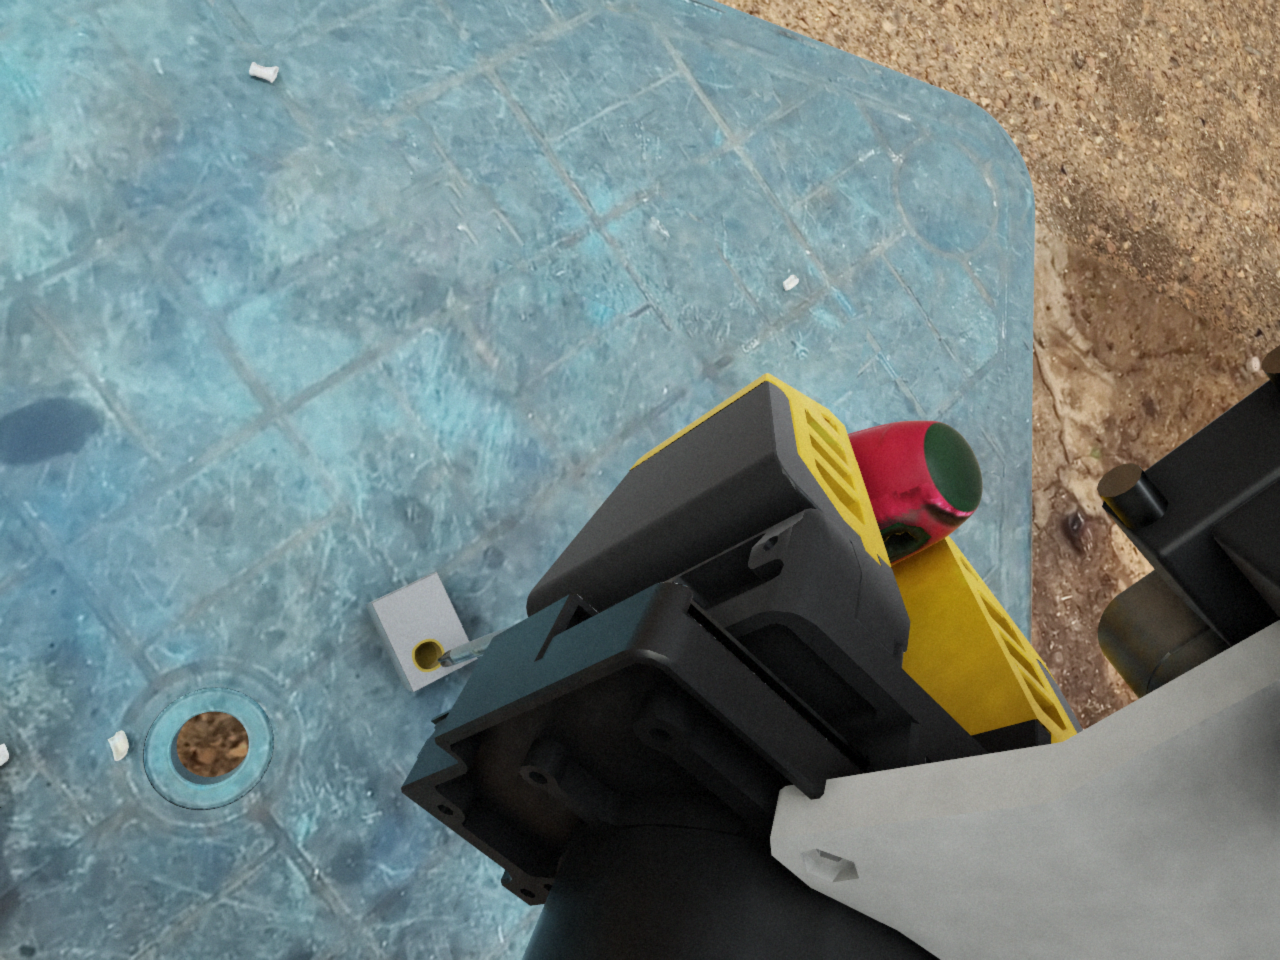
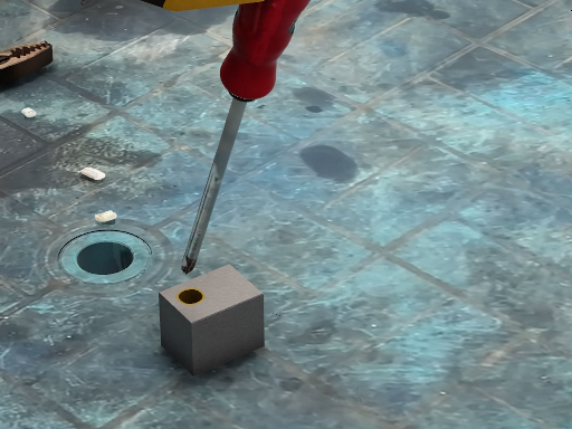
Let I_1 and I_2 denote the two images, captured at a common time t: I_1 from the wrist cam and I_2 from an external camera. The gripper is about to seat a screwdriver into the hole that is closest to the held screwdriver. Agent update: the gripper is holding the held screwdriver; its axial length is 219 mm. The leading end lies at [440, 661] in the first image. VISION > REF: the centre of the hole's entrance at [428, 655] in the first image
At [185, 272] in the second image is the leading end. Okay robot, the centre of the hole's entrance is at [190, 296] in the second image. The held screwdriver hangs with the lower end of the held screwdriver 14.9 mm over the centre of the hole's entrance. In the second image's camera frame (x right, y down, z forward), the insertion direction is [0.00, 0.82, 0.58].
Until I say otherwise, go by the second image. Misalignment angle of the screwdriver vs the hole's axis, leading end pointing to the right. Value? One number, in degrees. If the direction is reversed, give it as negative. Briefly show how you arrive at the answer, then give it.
Leading end at [185, 272]
50 mm back along its center line: [208, 200]
If it were straight, that would be at [182, 177]
The difference has a component of 25.2 px to the right
At about 2.4 px/mm, that's 25.2 / 2.4 = 10.5 mm
Its tail end leans asin(10.5 / 50) = 12° that way, so its leading end points to the left
Answer: -12
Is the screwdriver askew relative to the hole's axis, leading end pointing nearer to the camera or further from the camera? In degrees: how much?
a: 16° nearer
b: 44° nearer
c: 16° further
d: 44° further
c
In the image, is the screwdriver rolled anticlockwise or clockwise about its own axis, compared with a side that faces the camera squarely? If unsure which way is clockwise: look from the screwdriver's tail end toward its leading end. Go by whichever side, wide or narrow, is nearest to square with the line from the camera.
clockwise
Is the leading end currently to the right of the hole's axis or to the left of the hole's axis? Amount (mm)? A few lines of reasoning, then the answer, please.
Leading end at [185, 272], hole at [190, 296]
Gap along the axis ≈ 14.9 mm
Pushed straight in, it lands at [186, 300]
Its miss has a component of 4.1 px to the left
Scale that way ≈ 2.29 px/mm
Offset = 4.1 / 2.29 = 1.8 mm
Answer: left, 1.8 mm
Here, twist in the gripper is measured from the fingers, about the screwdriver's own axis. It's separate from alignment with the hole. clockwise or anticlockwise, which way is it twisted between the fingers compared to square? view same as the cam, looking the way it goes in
clockwise
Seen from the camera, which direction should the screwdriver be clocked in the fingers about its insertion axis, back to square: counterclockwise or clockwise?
counterclockwise
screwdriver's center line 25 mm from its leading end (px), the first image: [472, 649]
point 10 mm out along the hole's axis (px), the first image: [432, 656]
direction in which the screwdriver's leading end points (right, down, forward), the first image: [-0.61, 0.32, 0.73]
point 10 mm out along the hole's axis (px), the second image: [190, 278]
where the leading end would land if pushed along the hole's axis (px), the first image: [434, 660]
